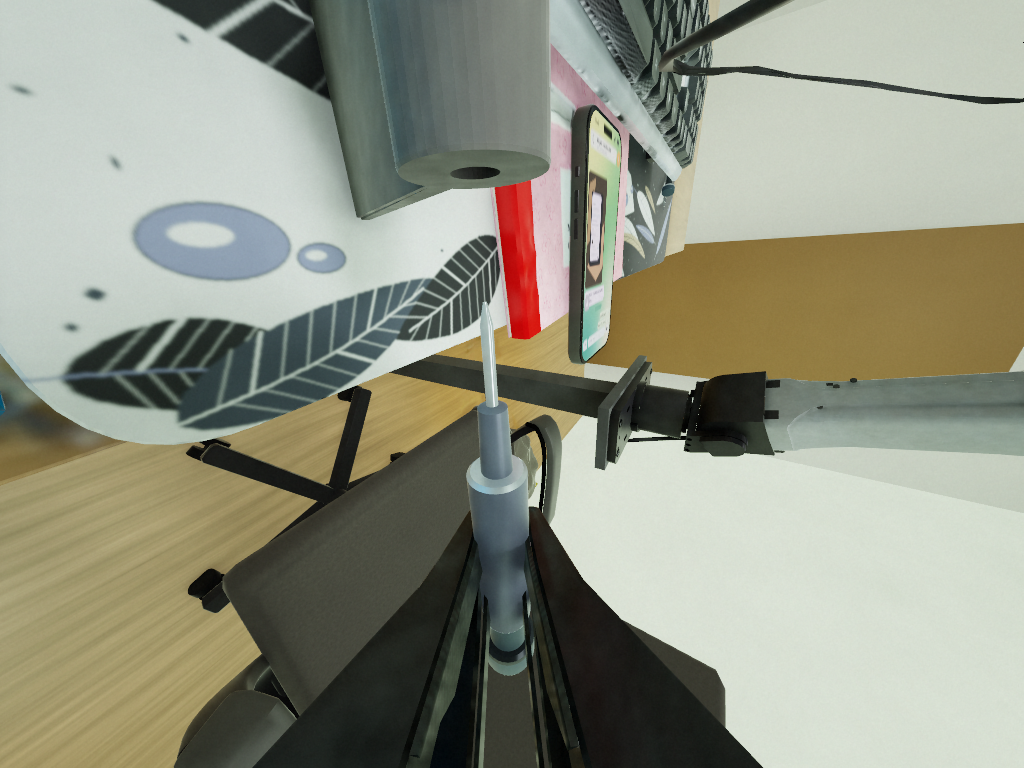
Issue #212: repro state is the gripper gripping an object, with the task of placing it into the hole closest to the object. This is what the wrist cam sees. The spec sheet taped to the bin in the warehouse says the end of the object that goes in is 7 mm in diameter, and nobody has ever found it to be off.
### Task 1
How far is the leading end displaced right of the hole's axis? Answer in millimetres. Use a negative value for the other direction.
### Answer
-0.2
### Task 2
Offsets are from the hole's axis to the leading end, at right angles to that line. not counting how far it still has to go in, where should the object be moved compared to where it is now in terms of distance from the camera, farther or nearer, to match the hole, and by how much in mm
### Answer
farther, 1.7 mm
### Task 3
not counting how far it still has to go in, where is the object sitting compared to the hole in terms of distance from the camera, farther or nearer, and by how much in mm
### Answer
nearer, 1.7 mm
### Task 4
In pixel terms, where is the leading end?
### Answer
(484,302)
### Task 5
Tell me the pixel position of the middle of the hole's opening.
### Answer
(475,173)
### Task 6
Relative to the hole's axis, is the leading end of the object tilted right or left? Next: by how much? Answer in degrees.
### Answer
0.9° right
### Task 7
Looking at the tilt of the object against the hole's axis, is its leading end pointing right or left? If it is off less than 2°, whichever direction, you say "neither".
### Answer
neither
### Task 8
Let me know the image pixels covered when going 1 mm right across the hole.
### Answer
6.5
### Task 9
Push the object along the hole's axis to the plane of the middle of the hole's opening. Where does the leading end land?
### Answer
(473,170)
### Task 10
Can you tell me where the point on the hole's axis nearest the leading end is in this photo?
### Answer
(486,300)
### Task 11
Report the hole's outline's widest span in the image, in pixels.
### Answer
50
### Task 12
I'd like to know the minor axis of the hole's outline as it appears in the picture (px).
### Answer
13
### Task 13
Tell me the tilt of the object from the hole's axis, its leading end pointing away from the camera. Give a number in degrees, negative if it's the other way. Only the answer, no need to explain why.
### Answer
-1.9
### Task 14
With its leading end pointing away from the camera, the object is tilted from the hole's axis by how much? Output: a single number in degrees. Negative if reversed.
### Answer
-1.9
